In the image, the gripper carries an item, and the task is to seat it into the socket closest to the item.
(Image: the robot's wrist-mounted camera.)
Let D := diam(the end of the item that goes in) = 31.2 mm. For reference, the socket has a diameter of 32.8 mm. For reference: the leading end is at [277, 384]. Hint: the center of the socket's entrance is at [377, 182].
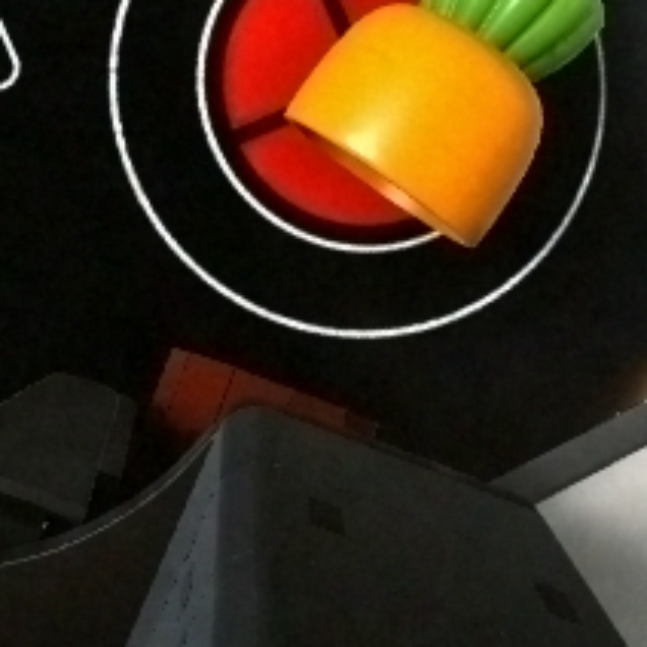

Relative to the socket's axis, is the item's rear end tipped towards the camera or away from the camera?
towards
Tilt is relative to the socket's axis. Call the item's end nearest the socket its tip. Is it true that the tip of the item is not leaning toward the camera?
Yes
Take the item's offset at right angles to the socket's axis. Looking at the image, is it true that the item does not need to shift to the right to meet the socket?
Yes
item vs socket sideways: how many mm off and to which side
5.3 mm, right
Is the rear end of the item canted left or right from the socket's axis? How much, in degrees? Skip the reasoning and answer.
14.7 degrees right
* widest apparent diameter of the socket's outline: 207 px
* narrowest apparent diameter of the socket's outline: 13 px
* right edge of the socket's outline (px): [463, 243]
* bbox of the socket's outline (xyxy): [293, 122, 463, 242]
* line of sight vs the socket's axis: 86.5 degrees
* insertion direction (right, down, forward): [0.58, -0.81, 0.04]
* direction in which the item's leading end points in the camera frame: [0.35, -0.91, 0.24]
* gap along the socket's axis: 33.4 mm
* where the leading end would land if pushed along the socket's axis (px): [409, 197]
